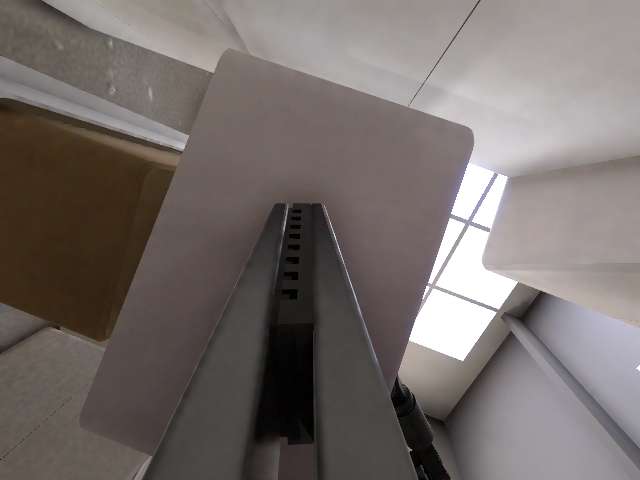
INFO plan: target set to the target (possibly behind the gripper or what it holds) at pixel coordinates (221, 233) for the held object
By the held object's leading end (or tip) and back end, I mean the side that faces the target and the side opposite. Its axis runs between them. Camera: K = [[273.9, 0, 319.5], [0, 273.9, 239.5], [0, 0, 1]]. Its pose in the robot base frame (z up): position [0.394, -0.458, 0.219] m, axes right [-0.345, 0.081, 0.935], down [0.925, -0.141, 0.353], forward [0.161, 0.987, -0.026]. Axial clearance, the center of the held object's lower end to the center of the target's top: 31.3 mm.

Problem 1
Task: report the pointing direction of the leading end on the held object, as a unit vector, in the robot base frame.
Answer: [0.02, 0.01, -1.00]

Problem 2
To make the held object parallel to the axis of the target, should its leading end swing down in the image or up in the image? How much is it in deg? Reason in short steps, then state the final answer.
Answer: Leading end at (256, 245)
50 mm back along its center line: (325, 270)
If it were straight, that would be at (325, 272)
The difference has a component of 1.2 px up in the image
At about 1.5 px/mm, that's 1.2 / 1.5 = 0.8 mm
Its back end leans asin(0.8 / 50) = 1° that way, so its leading end points down in the image
Answer: up, 1°

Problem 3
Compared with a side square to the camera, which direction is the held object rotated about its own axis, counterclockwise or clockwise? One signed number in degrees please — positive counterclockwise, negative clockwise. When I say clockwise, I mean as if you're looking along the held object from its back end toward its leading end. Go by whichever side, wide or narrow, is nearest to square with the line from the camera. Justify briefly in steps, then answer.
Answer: Across its leading end, its midline runs from (225, 329) to (286, 164)
Square to the camera, that would run from (223, 330) to (287, 166)
So it's rolled about 3° counterclockwise
Answer: 3

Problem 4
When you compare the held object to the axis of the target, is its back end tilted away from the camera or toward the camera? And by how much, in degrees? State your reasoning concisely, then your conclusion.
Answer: If it were straight, the held object would be seen about 77° from end-on
It's seen about 76° from end-on
Its back end leans 77 - 76 = 1° toward the camera, so its leading end points away from the camera
Answer: toward, 1°

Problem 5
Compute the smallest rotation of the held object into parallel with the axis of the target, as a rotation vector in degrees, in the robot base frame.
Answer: [-1, 1, 0]

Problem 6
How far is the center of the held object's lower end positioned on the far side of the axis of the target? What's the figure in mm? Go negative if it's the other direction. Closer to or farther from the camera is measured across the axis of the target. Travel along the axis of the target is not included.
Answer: -15.8

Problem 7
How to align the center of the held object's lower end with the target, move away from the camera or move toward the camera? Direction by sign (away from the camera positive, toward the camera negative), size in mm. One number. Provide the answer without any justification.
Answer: 15.8

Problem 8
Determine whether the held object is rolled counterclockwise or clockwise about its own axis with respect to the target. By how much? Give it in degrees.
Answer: clockwise, 12°

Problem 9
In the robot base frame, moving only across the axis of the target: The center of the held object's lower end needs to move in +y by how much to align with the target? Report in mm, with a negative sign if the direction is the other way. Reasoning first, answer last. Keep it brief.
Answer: Move down in the image ≈ 0.7 mm, along [0.96, -0.26, 0.00]
Move away from the camera ≈ 15.8 mm, along [0.26, 0.96, 0.00]
y: 0.7 × -0.26 + 15.8 × 0.96 = 15.0 mm
Answer: 15.0

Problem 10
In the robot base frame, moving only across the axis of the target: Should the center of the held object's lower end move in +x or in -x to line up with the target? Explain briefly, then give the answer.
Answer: Move down in the image ≈ 0.7 mm, along [0.96, -0.26, 0.00]
Move away from the camera ≈ 15.8 mm, along [0.26, 0.96, 0.00]
x: 0.7 × 0.96 + 15.8 × 0.26 = 4.8 mm
Answer: +x

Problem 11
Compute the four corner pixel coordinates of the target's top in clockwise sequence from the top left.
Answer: (145, 162), (271, 186), (247, 258), (99, 347)

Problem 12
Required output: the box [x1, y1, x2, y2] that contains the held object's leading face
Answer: [68, 33, 301, 442]

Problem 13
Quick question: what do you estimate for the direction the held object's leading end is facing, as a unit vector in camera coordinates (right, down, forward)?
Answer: [-0.94, -0.34, 0.04]

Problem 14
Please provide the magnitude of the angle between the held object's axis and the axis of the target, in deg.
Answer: 1°
